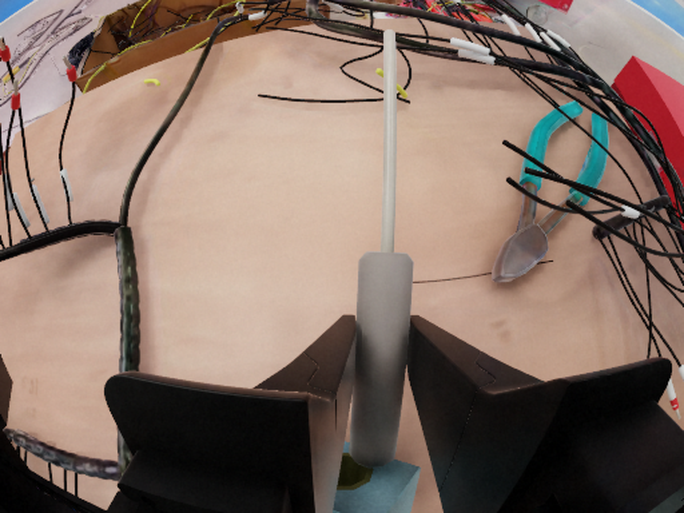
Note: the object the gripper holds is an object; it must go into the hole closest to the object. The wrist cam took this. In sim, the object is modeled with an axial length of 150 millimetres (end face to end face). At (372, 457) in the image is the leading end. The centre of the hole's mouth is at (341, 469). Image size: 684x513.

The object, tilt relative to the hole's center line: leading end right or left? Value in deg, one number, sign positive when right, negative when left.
1

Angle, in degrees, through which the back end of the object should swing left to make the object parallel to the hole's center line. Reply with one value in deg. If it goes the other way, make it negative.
-1

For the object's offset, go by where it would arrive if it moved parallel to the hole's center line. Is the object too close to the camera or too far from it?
Too far

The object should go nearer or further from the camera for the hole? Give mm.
Nearer, 8.2 mm.

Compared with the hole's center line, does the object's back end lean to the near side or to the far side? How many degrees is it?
Near side, 1 degree
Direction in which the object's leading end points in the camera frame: [-0.04, 1.00, 0.05]

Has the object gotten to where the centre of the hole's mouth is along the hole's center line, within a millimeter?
Yes
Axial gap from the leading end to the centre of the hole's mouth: 0.0004 m
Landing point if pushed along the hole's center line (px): (372, 458)
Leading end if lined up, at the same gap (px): (341, 469)
